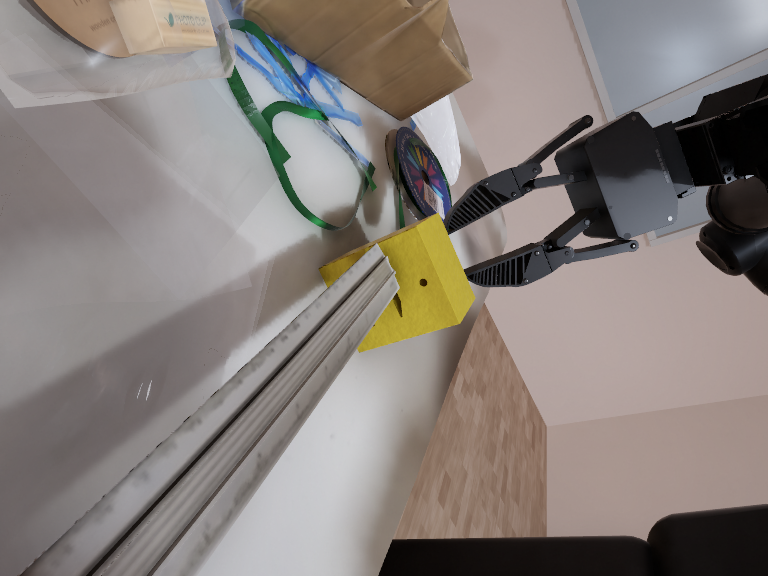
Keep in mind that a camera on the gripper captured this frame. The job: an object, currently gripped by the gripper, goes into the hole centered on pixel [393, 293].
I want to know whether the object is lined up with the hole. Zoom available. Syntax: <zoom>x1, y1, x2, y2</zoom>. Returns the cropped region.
<zoom>250, 150, 470, 370</zoom>
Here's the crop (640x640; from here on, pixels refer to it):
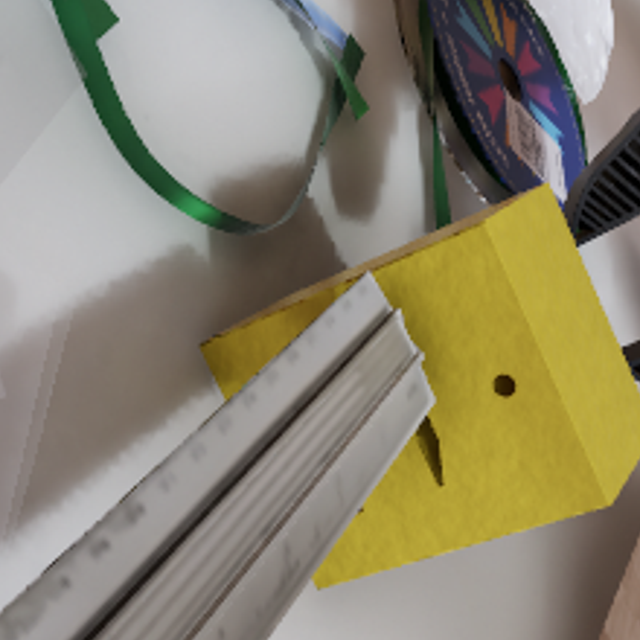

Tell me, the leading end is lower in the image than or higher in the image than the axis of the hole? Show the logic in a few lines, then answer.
Leading end at (405, 335), hole at (417, 416)
Gap along the axis ≈ 5.5 mm
Pushed straight in, it lands at (415, 328)
Its miss has a component of 88.1 px up in the image
Scale that way ≈ 4.31 px/mm
Offset = 88.1 / 4.31 = 20.4 mm
Answer: Higher

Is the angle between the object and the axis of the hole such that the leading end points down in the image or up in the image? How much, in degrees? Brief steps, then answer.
Leading end at (405, 335)
50 mm back along its center line: (323, 431)
If it were straight, that would be at (298, 413)
The difference has a component of 15.0 px down in the image
At about 5.23 px/mm, that's 15.0 / 5.23 = 2.9 mm
Its back end leans asin(2.9 / 50) = 3° that way, so its leading end points up in the image
Answer: 3 degrees up

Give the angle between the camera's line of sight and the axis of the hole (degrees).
30
